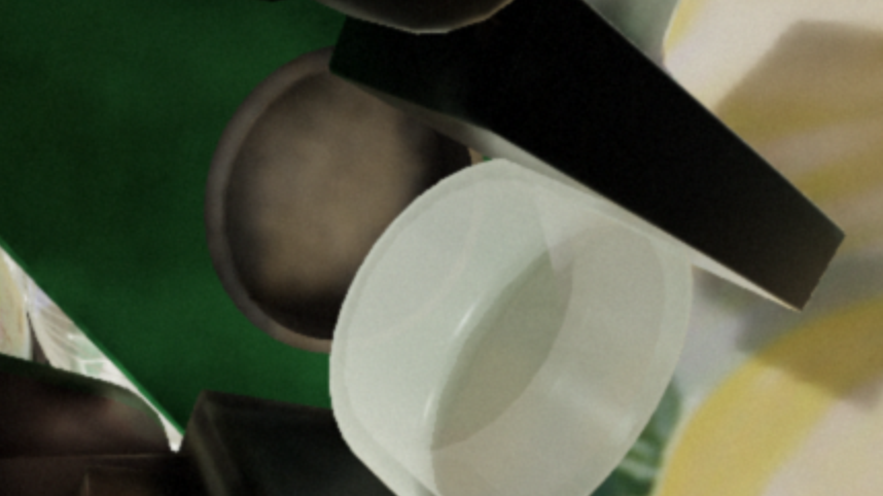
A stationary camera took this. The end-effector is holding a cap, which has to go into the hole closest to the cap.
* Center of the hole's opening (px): [362, 214]
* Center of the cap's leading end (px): [472, 326]

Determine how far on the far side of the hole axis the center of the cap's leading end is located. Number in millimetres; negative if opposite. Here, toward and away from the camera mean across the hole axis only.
-3

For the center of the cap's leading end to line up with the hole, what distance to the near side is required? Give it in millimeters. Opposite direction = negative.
-3
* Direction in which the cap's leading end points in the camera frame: [-0.67, -0.48, 0.57]
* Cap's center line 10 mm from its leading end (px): [560, 384]
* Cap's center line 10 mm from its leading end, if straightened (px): [553, 381]
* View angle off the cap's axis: 50 degrees
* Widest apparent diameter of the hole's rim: 282 px
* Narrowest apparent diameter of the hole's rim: 247 px
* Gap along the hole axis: 28 mm

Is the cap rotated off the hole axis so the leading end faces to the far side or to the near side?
Near side

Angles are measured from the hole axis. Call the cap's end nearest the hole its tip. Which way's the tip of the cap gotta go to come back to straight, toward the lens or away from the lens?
Away
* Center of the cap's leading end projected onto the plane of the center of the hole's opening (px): [323, 225]
